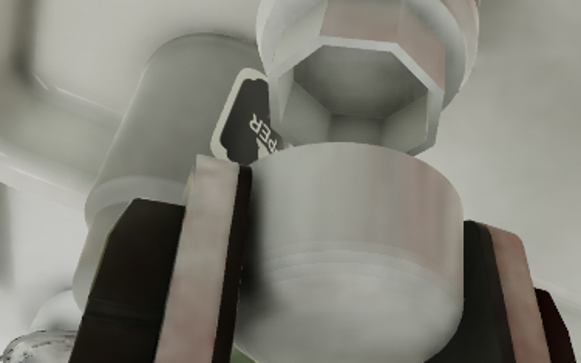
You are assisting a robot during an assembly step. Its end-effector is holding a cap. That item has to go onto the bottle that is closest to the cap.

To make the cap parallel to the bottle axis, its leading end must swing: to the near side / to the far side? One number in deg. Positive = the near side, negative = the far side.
-4
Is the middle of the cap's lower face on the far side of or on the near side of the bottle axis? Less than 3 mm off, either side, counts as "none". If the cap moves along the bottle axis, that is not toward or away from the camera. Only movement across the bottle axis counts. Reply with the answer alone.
far side
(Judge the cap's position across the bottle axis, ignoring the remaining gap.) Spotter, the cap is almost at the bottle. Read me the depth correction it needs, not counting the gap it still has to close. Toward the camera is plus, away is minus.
+6 mm
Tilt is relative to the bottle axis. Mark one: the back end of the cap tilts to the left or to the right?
right
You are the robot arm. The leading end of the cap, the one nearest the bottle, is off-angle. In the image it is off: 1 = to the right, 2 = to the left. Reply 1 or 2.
2
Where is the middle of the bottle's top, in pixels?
(353, 110)
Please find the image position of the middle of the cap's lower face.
(339, 224)
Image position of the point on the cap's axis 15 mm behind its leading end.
(338, 332)
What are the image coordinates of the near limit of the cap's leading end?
(354, 142)
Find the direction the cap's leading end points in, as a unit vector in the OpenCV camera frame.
[0.01, -0.73, 0.69]
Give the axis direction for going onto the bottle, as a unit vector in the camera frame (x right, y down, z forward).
[0.14, -0.67, 0.73]
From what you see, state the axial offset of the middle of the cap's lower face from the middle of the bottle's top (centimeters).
1.6 cm
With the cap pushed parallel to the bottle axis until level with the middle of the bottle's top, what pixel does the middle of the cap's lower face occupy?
(352, 141)
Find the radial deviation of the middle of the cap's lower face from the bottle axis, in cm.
0.6 cm
